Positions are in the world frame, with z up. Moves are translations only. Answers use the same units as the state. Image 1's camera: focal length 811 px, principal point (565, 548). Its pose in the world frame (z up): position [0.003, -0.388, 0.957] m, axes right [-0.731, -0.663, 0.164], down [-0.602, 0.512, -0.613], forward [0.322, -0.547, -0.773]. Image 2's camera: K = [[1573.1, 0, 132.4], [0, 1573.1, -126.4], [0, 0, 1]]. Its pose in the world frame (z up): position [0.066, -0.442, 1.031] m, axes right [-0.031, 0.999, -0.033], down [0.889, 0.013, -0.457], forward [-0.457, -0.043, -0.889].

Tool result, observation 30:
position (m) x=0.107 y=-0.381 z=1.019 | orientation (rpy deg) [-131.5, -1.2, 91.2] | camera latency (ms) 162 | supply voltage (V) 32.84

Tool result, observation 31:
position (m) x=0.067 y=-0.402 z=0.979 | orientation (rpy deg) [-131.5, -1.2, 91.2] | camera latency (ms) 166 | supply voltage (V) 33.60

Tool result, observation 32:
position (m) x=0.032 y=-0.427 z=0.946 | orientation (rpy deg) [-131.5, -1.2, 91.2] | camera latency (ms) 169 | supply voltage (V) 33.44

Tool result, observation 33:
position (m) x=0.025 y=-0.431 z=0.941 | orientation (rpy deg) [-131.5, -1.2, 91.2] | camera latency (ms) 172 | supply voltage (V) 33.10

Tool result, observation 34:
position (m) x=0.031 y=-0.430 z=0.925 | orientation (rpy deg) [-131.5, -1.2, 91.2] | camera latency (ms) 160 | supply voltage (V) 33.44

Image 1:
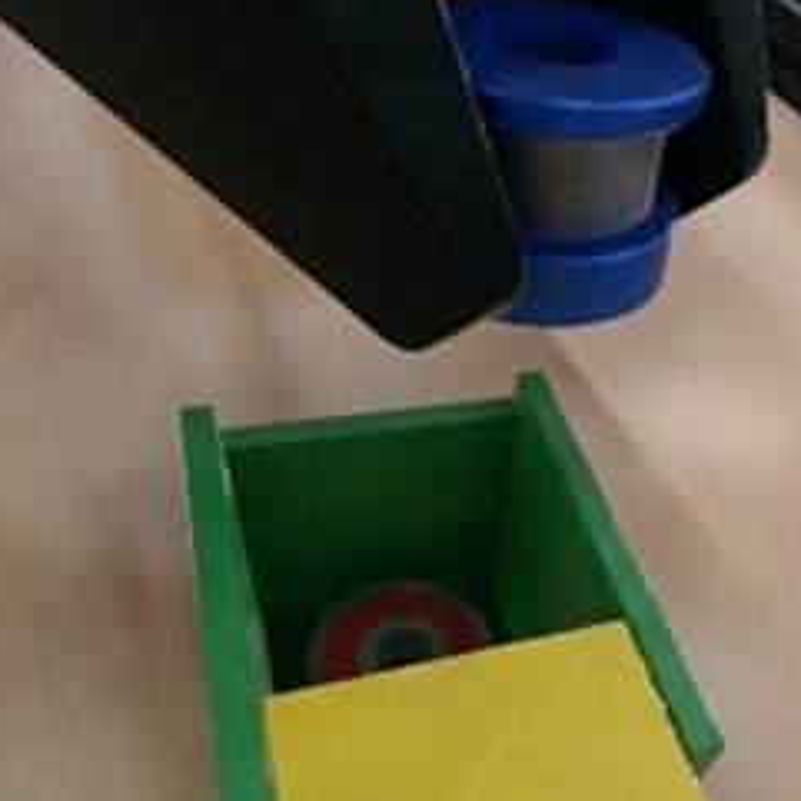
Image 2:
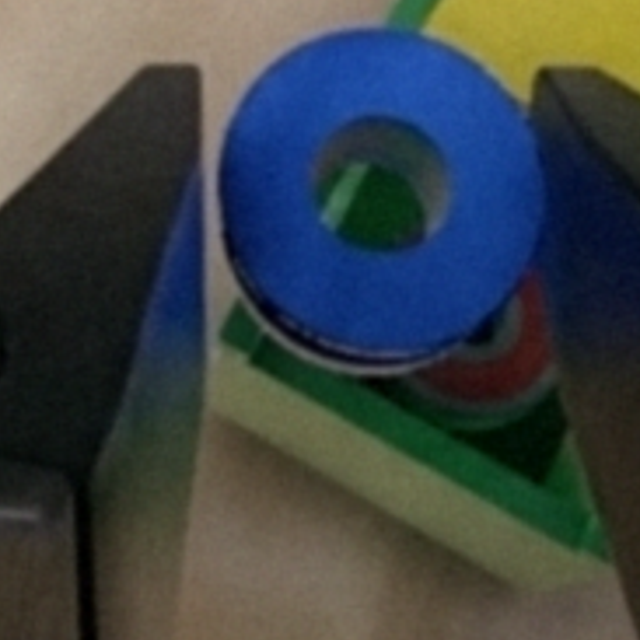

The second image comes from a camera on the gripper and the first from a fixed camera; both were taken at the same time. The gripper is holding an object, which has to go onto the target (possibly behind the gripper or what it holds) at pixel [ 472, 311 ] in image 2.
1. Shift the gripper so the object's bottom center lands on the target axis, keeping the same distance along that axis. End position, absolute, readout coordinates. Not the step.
x=0.029 y=-0.416 z=0.925
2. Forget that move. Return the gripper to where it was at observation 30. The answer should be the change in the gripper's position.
x=0.076 y=0.049 z=0.094
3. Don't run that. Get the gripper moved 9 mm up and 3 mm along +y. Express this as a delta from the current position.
x=0.000 y=0.003 z=0.009
